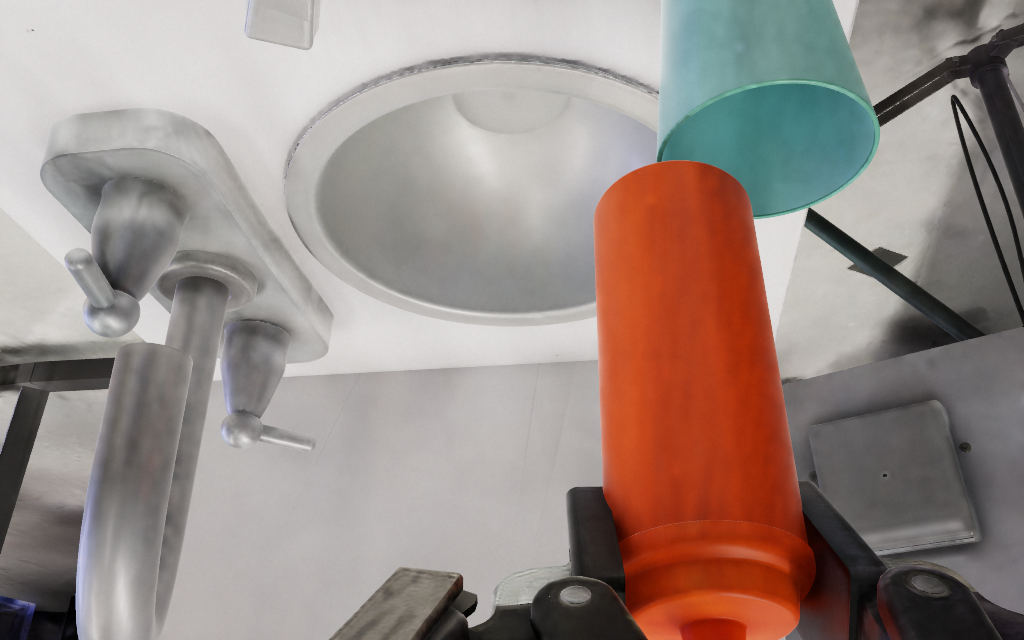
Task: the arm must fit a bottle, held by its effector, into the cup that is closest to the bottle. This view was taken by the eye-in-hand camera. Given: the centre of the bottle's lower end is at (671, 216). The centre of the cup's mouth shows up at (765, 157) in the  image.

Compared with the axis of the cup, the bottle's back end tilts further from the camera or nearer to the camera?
Nearer
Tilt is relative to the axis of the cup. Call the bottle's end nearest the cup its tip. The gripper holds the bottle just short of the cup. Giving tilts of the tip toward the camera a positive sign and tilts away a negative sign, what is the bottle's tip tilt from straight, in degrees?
-10°
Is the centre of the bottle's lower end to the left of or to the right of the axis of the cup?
Left
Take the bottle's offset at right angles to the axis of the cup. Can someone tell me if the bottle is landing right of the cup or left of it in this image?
It's landing left of it.
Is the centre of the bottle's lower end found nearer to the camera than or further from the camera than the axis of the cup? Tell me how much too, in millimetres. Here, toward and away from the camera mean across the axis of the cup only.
0.5 mm further
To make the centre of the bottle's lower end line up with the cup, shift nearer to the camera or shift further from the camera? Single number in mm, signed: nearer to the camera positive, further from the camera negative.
0.5
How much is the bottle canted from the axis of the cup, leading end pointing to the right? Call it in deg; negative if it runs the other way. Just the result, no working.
-1
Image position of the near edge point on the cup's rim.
(762, 86)
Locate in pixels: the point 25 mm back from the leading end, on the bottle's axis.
(679, 302)
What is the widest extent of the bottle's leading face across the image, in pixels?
158
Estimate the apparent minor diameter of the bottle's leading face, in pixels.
110
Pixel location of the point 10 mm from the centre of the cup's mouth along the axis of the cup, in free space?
(771, 193)
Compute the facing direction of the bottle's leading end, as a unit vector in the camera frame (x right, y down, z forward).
[0.04, -0.78, 0.62]
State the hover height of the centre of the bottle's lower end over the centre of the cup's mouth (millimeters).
11.8
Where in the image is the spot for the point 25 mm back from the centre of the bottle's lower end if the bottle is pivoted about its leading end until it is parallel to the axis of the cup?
(680, 313)
